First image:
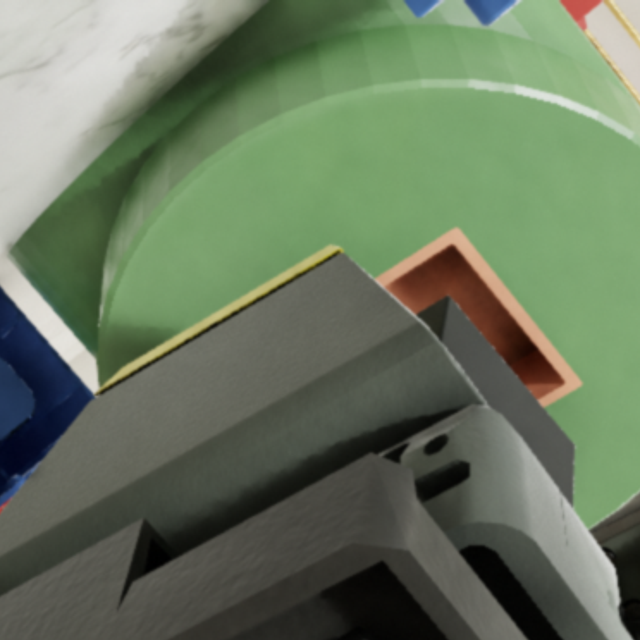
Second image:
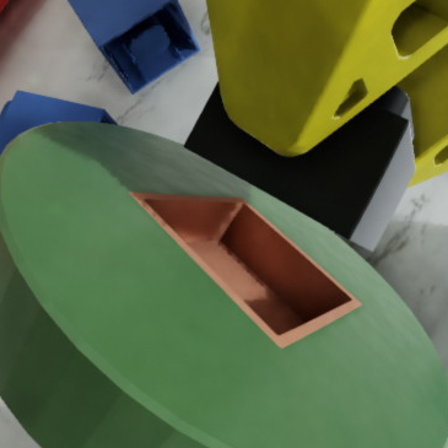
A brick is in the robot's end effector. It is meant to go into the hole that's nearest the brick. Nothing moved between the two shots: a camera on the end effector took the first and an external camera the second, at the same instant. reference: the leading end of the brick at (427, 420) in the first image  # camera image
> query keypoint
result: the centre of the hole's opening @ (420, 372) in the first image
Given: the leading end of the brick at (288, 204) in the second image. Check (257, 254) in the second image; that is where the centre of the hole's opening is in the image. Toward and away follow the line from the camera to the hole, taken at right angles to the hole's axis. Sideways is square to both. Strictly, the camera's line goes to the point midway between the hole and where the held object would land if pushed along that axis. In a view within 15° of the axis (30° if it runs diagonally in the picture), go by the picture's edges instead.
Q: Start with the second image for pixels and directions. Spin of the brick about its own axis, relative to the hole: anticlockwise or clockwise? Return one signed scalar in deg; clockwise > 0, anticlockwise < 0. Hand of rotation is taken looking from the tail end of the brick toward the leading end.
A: -4
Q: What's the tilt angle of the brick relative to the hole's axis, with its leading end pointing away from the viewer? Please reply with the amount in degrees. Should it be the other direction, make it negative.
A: -14
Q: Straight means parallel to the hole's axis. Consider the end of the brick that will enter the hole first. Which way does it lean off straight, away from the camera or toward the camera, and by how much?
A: Toward the camera, 14°
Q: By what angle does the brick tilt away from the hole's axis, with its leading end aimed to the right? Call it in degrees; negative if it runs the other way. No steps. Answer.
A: 4
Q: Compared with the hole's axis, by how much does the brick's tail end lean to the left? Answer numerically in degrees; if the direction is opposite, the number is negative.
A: 4
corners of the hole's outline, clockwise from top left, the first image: (267, 360), (452, 243), (566, 383), (392, 485)
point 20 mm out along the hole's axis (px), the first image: (439, 458)
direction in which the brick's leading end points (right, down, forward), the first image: [0.14, -0.56, 0.82]
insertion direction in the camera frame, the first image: [-0.11, -0.62, 0.78]
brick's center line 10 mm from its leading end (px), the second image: (314, 155)
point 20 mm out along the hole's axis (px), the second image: (316, 165)
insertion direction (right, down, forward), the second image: [-0.44, 0.82, 0.37]
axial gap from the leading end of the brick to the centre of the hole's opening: 11 mm
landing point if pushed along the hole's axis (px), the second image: (255, 252)
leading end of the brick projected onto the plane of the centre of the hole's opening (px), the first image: (417, 373)
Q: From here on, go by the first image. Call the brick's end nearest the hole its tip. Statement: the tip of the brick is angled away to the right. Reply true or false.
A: true
